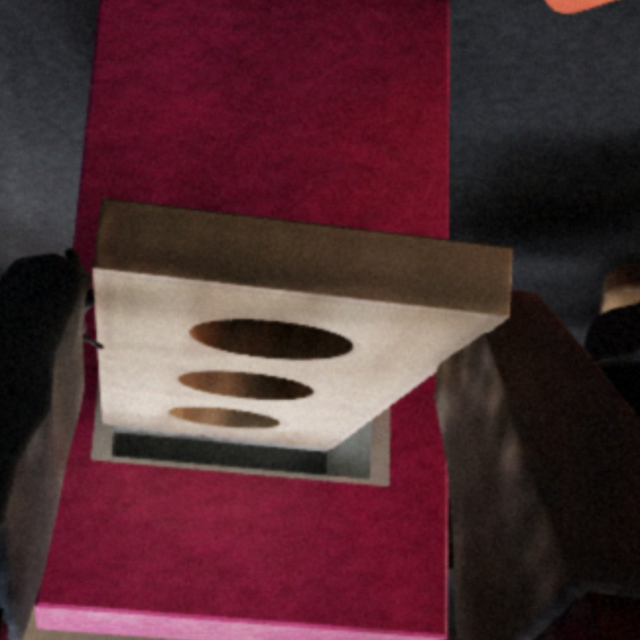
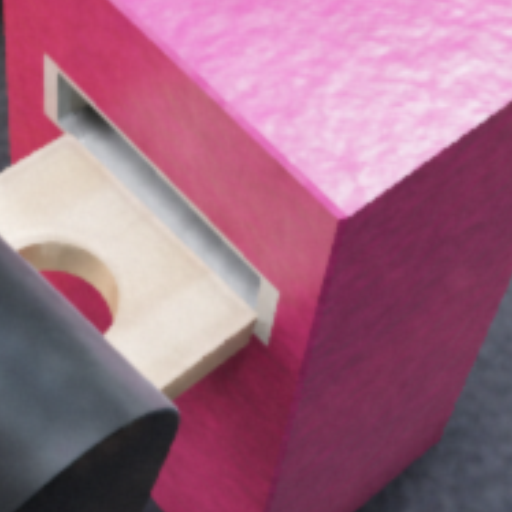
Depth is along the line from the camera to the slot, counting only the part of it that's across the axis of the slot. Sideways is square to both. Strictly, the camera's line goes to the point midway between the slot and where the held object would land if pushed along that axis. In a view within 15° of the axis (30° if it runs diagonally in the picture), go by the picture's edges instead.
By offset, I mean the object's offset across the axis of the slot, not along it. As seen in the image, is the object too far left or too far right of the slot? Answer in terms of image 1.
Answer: Too far left
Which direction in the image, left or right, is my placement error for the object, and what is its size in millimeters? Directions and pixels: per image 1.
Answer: Left, 3.4 mm
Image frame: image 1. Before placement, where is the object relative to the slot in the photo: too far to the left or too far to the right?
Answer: It's too far to the left.
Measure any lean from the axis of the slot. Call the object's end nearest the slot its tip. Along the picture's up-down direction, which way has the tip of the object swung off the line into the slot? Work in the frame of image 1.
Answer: Upward
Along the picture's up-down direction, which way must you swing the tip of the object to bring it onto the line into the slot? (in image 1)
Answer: Downward
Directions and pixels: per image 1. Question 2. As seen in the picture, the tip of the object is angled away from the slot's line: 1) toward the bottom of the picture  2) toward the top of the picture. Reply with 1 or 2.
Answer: 2
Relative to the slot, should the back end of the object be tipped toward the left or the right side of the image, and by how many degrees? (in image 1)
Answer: Toward the right side, 3 degrees
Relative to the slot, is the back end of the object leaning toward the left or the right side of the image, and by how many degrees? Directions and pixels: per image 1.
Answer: Toward the left side, 3 degrees
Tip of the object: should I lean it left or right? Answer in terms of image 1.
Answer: Left.
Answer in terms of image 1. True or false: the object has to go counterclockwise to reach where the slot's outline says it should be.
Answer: True.
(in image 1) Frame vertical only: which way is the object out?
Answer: Toward the top
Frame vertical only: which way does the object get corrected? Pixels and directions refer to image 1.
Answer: Toward the bottom
